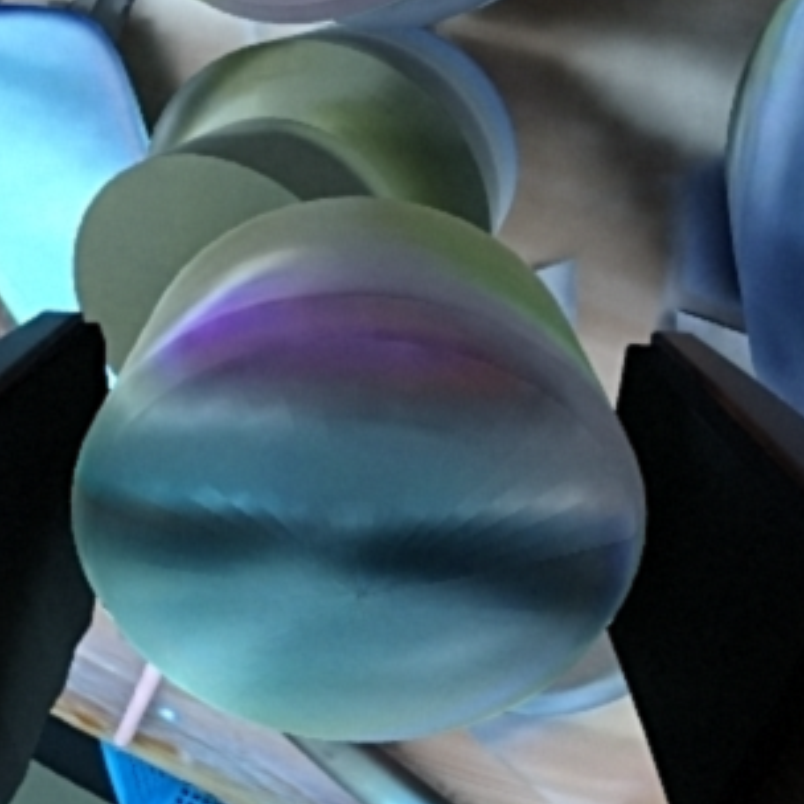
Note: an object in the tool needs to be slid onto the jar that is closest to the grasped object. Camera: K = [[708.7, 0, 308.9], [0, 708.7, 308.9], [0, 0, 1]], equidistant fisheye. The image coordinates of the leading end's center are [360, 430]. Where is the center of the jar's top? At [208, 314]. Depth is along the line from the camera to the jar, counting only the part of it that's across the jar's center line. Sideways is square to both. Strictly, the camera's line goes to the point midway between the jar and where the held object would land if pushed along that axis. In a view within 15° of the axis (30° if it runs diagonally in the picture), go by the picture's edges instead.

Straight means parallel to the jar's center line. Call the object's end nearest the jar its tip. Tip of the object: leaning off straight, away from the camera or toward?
Away
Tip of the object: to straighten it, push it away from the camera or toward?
Toward
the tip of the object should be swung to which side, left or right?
right
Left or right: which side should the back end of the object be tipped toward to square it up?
Left
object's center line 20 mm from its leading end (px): [355, 571]
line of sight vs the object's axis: 34 deg
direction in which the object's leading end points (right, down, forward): [0.08, -0.41, 0.91]
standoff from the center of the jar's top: 7.3 mm
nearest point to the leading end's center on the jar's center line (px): [177, 343]
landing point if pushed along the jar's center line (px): [378, 393]
